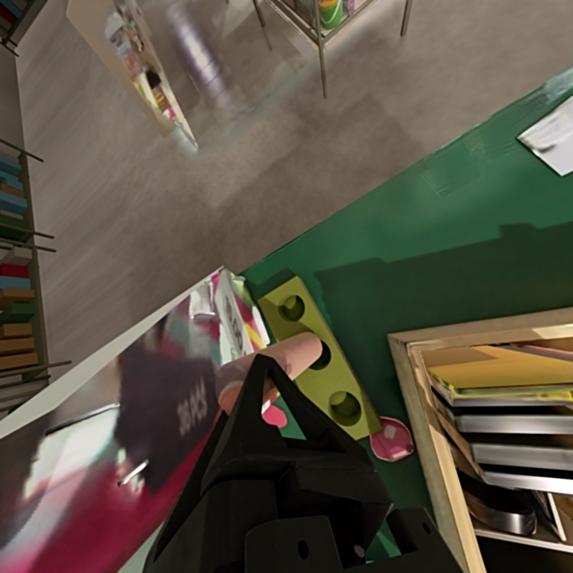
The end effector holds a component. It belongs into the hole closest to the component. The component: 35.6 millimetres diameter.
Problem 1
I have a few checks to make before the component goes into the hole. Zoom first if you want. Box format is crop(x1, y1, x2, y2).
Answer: crop(260, 300, 360, 400)
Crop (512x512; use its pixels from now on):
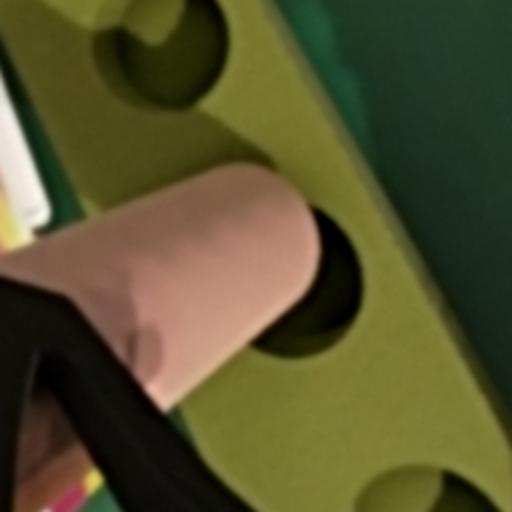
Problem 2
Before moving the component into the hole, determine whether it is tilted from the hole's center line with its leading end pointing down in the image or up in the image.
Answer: up
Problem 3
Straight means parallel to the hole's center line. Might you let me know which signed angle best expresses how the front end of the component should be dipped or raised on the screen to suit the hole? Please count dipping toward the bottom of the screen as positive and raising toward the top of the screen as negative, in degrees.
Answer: +4°
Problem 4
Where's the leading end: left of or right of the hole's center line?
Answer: left
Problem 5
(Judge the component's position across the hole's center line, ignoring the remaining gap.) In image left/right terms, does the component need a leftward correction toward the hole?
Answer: No
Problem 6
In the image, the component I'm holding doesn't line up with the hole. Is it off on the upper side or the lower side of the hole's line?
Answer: upper
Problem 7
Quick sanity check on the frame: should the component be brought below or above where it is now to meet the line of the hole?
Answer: Below
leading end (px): (249, 236)
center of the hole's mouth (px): (284, 277)
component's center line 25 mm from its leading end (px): (206, 262)
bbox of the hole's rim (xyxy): [209, 198, 363, 359]
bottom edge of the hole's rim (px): (285, 359)
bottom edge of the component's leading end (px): (251, 312)
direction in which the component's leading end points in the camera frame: [0.48, 0.06, 0.88]
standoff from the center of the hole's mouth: 5.2 mm
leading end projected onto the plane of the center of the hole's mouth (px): (253, 233)
